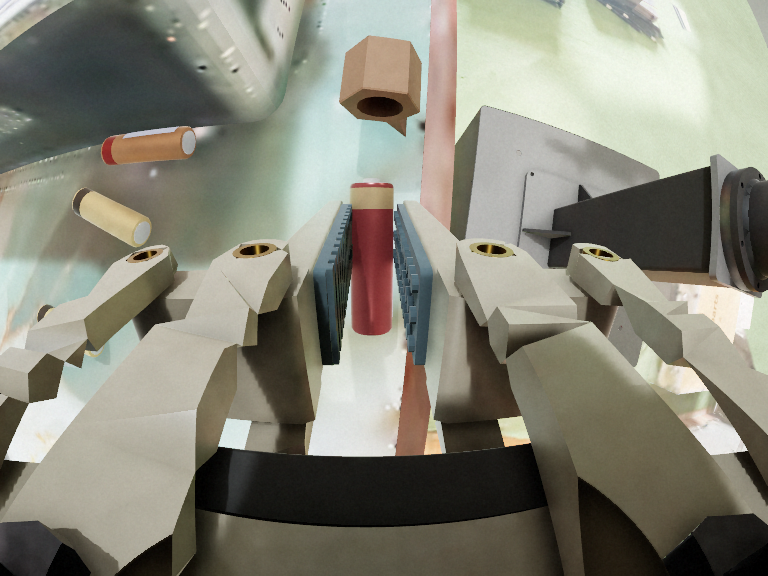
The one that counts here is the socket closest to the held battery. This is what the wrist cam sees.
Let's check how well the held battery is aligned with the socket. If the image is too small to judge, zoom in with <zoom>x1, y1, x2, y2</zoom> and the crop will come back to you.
<zoom>270, 40, 560, 330</zoom>
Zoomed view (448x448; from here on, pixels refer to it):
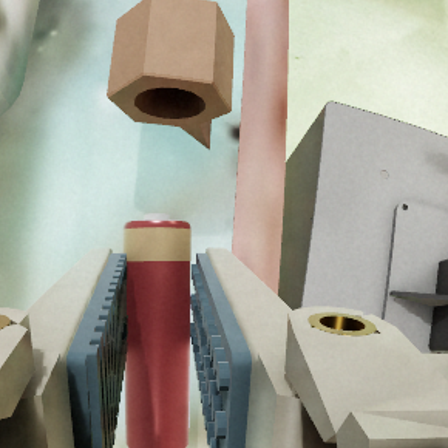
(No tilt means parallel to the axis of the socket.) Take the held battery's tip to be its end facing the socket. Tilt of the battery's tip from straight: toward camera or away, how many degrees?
Toward, 9.9°
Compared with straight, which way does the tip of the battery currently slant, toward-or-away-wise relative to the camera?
Toward the camera
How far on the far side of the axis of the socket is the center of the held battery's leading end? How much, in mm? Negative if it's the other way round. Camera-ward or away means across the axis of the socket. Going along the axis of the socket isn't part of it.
4
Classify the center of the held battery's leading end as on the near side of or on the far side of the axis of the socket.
far side
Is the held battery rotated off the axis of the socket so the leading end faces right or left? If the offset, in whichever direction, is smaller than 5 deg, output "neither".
neither
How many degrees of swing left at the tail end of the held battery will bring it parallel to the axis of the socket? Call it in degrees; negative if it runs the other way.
4.0
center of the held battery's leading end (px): (157, 214)
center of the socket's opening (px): (169, 104)
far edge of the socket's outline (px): (168, 118)
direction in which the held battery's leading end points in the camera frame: [0.00, -0.97, -0.24]
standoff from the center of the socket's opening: 24 mm
